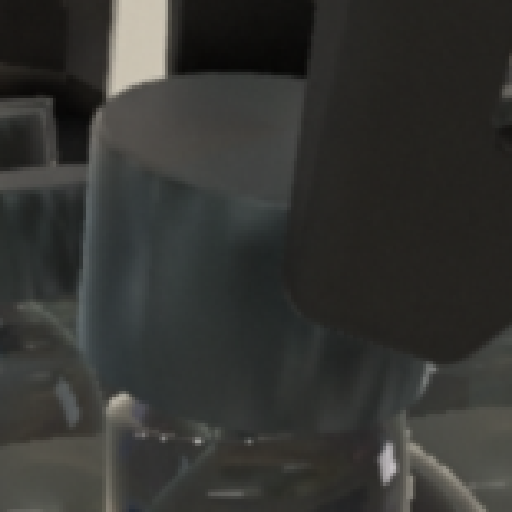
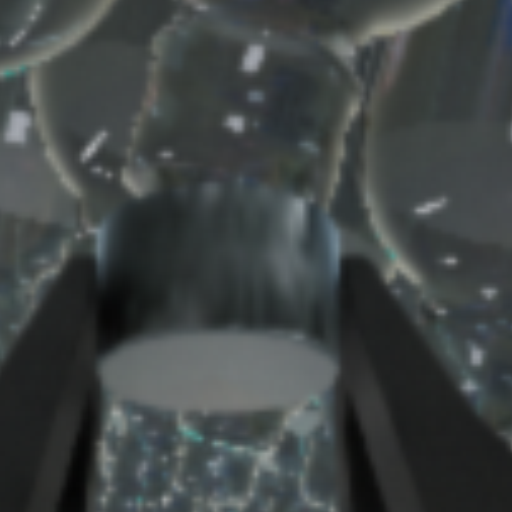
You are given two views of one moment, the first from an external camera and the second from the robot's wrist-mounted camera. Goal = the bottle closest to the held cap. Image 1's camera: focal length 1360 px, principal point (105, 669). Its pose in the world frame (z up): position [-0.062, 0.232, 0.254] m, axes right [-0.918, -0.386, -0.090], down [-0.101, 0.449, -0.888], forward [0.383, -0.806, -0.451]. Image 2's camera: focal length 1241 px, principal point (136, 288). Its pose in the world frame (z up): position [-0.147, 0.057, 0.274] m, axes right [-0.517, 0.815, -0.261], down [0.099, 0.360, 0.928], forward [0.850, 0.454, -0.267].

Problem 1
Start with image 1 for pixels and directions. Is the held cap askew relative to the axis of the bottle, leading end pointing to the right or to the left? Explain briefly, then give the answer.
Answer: Leading end at (252, 346)
10 mm back along its center line: (272, 224)
If it were straight, that would be at (247, 217)
The difference has a component of 24.3 px to the right
At about 13.33 px/mm, that's 24.3 / 13.33 = 1.8 mm
Its rear end leans asin(1.8 / 10) = 10° that way, so its leading end points to the left
Answer: left

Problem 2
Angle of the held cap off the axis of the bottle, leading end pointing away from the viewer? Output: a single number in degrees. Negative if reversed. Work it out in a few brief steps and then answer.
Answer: If it were straight, the held cap would be seen about 76° from end-on
It's seen about 65° from end-on
Its rear end leans 76 - 65 = 11° toward the viewer, so its leading end points away from the viewer
Answer: 11

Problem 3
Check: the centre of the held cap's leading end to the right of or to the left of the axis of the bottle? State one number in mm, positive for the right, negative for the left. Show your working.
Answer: Leading end at (252, 346), bottle at (253, 400)
Gap along the axis ≈ 4.6 mm
Pushed straight on, it lands at (255, 402)
Its miss has a component of 1.9 px to the right
Scale that way ≈ 12.38 px/mm
Offset = 1.9 / 12.38 = 0.2 mm
Answer: 0.2
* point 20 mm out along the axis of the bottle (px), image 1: (242, 141)
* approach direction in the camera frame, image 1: [0.09, 0.89, 0.45]
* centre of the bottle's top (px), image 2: (221, 203)
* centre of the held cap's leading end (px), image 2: (216, 239)
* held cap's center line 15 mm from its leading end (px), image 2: (217, 359)
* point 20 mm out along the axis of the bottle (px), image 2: (179, 362)
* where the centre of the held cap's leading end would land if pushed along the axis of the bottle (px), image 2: (225, 204)
